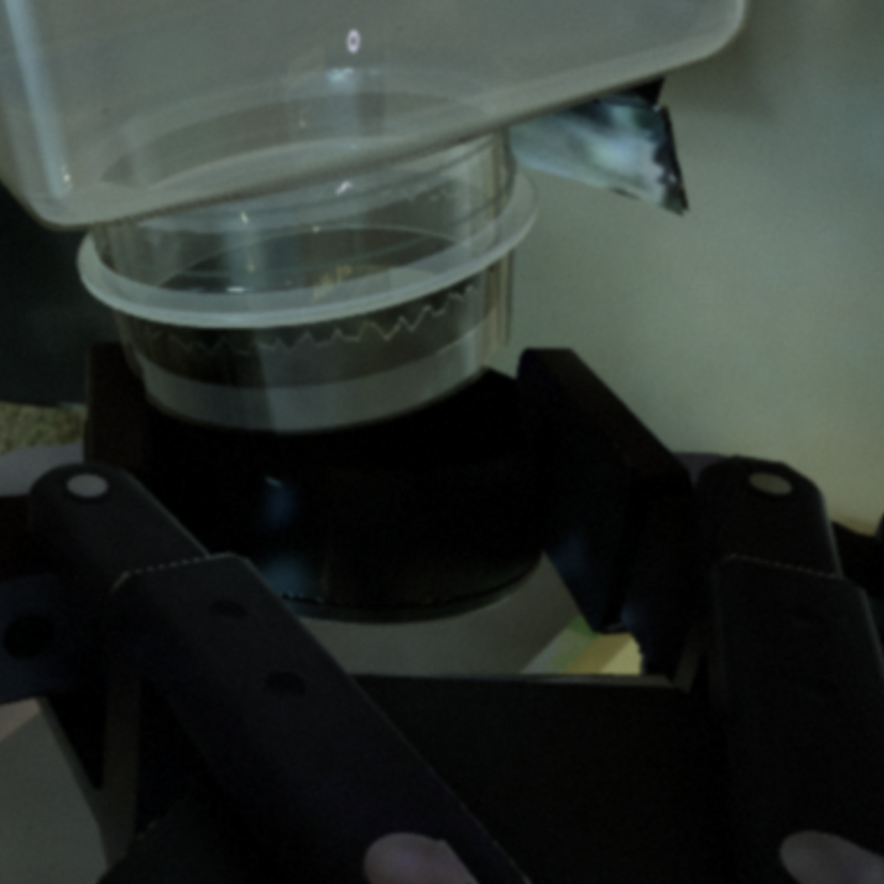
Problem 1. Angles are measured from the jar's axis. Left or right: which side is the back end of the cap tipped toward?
Left
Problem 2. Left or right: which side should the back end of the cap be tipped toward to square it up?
Right
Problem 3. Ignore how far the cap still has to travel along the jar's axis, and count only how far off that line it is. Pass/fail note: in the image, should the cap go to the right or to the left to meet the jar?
To the left
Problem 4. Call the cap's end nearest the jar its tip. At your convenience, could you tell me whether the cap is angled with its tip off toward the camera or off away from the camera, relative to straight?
Away
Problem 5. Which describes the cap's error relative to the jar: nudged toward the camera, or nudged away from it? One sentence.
It's nudged toward the camera.
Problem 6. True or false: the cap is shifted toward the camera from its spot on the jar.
True
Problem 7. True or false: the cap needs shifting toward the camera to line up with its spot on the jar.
False
